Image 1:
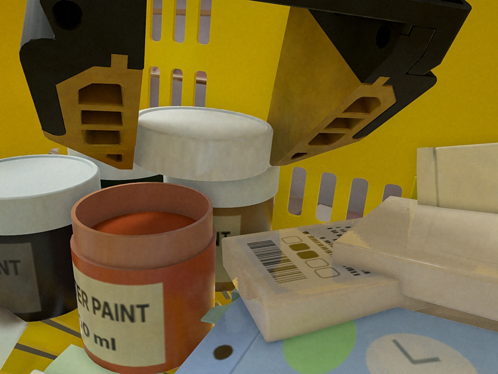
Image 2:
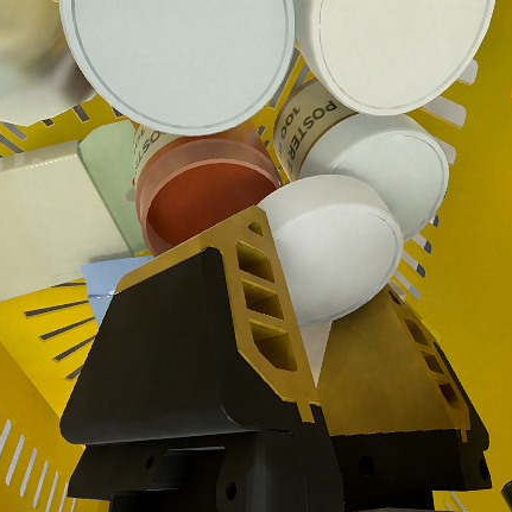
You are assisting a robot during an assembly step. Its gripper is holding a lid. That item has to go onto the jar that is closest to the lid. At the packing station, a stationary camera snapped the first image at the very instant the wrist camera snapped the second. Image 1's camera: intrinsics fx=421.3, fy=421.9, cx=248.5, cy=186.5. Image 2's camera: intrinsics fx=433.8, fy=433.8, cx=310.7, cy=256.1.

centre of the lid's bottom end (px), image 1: [200, 157]
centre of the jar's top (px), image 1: [144, 205]
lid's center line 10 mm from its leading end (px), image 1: [202, 133]
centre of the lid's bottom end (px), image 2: [311, 242]
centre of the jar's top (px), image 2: [219, 224]
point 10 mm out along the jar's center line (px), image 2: [224, 243]
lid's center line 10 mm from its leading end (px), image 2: [321, 262]
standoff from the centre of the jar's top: 11.5 mm
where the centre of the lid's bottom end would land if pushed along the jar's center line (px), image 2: [301, 222]
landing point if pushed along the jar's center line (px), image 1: [200, 184]
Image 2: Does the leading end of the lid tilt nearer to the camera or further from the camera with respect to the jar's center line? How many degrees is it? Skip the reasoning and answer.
nearer, 3.5°
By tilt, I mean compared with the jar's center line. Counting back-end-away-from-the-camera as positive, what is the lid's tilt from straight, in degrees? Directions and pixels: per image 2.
3.5 degrees
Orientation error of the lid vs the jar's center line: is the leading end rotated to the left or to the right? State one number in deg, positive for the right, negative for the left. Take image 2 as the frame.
-0.6
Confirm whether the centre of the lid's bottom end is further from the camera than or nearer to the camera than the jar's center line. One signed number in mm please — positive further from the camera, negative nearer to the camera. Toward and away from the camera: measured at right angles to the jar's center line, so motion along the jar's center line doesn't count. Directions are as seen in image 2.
12.2
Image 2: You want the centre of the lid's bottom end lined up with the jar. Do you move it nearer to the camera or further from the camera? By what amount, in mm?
nearer, 12.2 mm
